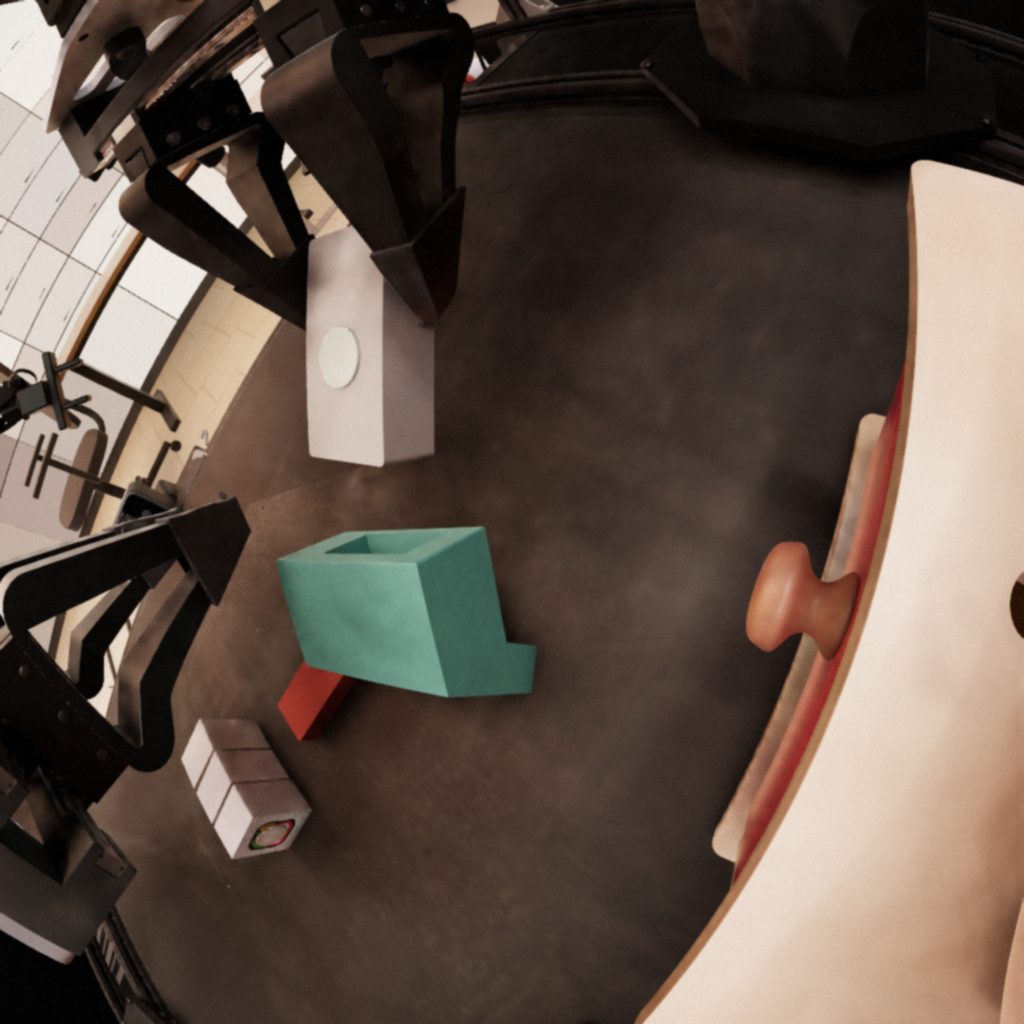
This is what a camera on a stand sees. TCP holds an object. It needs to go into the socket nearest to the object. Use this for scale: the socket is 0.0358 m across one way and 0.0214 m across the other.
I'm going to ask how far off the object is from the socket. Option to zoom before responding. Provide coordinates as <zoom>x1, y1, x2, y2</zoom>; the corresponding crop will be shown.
<zoom>200, 230, 620, 650</zoom>
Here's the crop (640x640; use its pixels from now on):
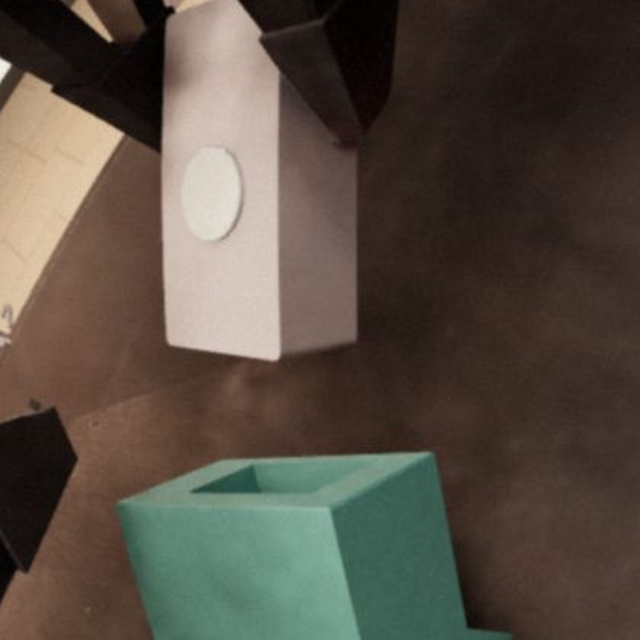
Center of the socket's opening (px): [278, 477]
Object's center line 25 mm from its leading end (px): [255, 219]
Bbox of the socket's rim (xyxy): [185, 460, 377, 493]
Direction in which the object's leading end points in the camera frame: [-0.02, 0.96, 0.27]
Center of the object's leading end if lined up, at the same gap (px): [251, 346]
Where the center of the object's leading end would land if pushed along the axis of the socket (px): [285, 476]
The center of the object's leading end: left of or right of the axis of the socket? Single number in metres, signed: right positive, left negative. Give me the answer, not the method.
0.001
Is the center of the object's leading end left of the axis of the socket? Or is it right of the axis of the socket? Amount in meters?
Right, 0.001 m
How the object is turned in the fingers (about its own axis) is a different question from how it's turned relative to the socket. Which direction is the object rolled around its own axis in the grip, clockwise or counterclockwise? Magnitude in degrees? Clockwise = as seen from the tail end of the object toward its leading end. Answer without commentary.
Clockwise, 7°
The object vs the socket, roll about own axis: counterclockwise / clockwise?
Clockwise
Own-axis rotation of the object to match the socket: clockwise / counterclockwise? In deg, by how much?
Counterclockwise, 5°
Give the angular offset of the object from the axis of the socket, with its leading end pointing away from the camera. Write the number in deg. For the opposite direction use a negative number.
7
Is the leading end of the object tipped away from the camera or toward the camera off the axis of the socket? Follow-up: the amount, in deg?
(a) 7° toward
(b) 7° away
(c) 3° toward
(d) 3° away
b
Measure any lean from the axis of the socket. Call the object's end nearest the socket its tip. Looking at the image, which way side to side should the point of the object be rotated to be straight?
Right
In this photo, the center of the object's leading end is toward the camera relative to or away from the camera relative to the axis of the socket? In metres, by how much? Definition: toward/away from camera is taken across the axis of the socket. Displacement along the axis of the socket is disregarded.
Toward, 0.001 m
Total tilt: 11°
